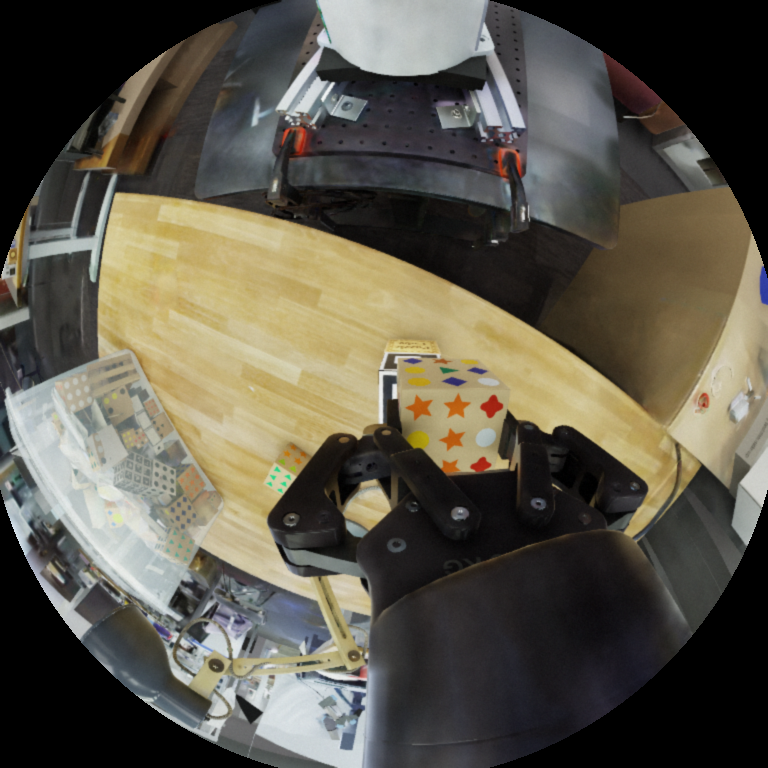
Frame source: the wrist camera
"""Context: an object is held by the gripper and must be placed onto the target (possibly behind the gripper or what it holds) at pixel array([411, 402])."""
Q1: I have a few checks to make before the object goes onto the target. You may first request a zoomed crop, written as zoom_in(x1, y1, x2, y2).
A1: zoom_in(350, 280, 560, 490)
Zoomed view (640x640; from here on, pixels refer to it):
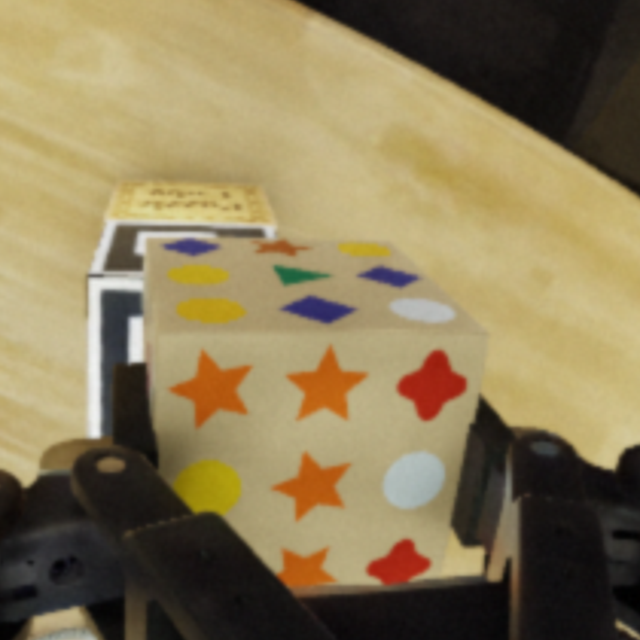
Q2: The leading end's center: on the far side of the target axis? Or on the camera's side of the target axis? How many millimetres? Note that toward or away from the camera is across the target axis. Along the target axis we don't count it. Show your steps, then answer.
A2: Leading end at (264, 356), target at (186, 372)
Gap along the axis ≈ 32.1 mm
Pushed straight on, it lands at (254, 306)
Its miss has a component of 61.0 px towards the camera
Scale that way ≈ 3.37 px/mm
Offset = 61.0 / 3.37 = 18.1 mm
Final answer: 18.1 mm to the camera's side
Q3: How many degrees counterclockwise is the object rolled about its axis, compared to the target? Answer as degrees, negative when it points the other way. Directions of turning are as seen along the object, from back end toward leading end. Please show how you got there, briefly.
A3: Across its leading end, its midline runs from (142, 355) to (380, 356)
Matched to the target, that would run from (142, 355) to (380, 356)
So it's rolled about 0°
Final answer: 0
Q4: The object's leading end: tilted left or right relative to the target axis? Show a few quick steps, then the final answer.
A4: Leading end at (264, 356)
50 mm back along its center line: (306, 465)
If it were straight, that would be at (285, 472)
The difference has a component of 21.0 px right
At about 5.54 px/mm, that's 21.0 / 5.54 = 3.8 mm
Its back end leans asin(3.8 / 50) = 4° that way, so its leading end points left
Final answer: left
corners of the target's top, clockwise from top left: (85, 275), (294, 281), (277, 461), (87, 454)
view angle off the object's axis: 25°
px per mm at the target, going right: 3.6
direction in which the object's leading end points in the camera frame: [0.02, -0.35, 0.94]
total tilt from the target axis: 4°
